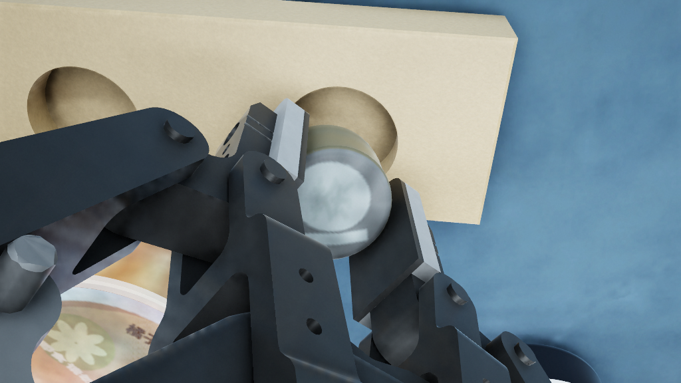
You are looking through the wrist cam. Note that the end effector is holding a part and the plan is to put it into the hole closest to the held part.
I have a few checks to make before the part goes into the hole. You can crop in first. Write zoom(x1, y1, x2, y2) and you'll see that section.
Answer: zoom(170, 10, 440, 280)
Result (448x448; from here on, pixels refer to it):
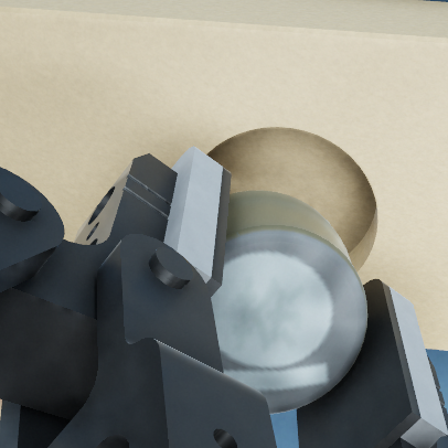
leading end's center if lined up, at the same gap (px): (268, 281)
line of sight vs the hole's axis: 27°
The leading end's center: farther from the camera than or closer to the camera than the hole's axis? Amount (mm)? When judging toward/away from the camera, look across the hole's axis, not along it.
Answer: farther, 1 mm
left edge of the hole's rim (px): (182, 200)
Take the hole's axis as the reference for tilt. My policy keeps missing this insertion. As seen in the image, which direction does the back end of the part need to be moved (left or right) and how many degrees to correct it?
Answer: Left, 12 degrees
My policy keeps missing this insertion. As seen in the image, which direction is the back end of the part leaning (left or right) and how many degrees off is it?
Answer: Right, 12 degrees
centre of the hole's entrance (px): (279, 219)
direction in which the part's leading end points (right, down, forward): [-0.16, -0.36, 0.92]
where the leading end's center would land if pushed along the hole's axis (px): (266, 222)
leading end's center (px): (253, 283)
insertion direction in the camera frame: [0.08, -0.52, 0.85]
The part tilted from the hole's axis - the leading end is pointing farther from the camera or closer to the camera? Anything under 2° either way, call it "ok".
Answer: farther
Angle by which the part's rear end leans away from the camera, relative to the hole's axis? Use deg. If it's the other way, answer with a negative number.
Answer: -12
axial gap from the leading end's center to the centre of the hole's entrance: 22 mm
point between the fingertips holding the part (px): (264, 287)
